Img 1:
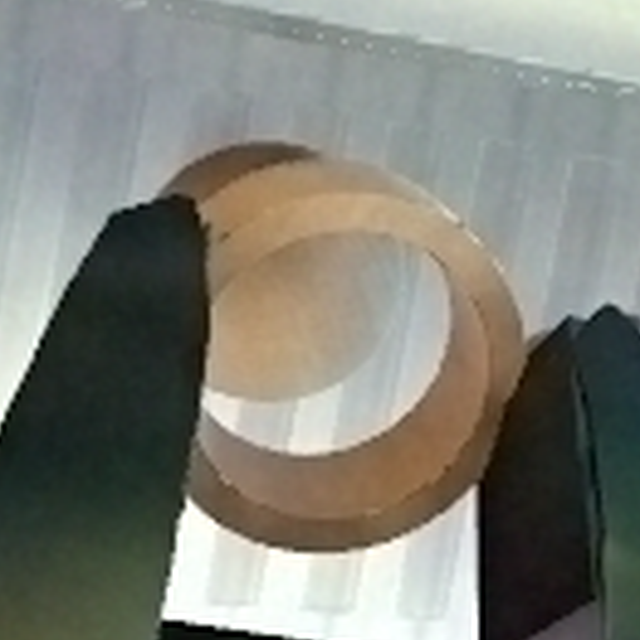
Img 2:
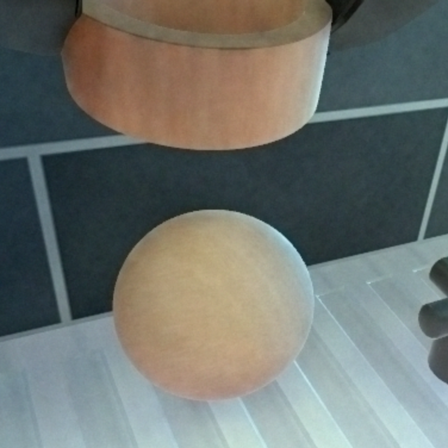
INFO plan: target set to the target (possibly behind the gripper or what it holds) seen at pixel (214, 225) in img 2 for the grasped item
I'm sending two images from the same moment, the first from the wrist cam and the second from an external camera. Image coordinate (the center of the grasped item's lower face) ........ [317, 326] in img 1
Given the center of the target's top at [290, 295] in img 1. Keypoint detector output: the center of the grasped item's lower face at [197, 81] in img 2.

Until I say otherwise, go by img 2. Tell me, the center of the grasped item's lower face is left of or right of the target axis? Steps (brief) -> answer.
Leading end at [197, 81], target at [214, 225]
Gap along the axis ≈ 28.1 mm
Pushed straight on, it lands at [199, 222]
Its miss has a component of 15.1 px left
Scale that way ≈ 5.2 px/mm
Offset = 15.1 / 5.2 = 2.9 mm
Answer: left

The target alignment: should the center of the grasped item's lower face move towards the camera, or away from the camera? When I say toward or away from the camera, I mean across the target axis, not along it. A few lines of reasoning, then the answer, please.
Img 2: leading end at [197, 81], target at [214, 225]
Img 1: leading end at [317, 326], target at [290, 295]
Let g be the gap along the axis, d the offset away from img 2's camera, and s the offset to the right in img 2
s ≈ -2.9 mm
In img 2 it looks 24.1 mm out along the axis: 0.83 g + 0.55 d + 0.01 s = 24.1
In img 1 it looks 0.0 mm across the axis (right is positive): 0.94 d + 0.35 s = 0.0
Solving: g = 28.4 mm, d = 1.1 mm
Answer: towards

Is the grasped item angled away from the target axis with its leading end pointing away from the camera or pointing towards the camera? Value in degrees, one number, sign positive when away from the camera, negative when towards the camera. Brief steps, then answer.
If it were straight, the grasped item would be seen about 69° from end-on
It's seen about 62° from end-on
Its back end leans 69 - 62 = 7° towards the camera, so its leading end points away from the camera
Answer: 7

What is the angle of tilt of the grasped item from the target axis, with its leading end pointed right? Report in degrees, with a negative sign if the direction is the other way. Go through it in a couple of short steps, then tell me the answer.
Leading end at [197, 81]
10 mm back along its center line: [198, 21]
If it were straight, that would be at [196, 19]
The difference has a component of 2.0 px right
At about 6.54 px/mm, that's 2.0 / 6.54 = 0.3 mm
Its back end leans asin(0.3 / 10) = 2° that way, so its leading end points left
Answer: -2
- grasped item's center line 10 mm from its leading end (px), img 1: [332, 358]
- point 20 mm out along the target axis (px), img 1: [319, 329]
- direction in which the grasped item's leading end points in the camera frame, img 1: [-0.20, -0.19, 0.96]
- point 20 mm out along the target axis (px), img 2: [215, 130]
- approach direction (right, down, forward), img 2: [-0.12, 0.78, 0.62]
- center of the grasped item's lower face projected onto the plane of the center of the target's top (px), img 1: [277, 278]

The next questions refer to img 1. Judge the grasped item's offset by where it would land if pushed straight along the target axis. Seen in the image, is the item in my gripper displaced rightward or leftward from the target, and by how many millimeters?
Leftward, 1.9 mm
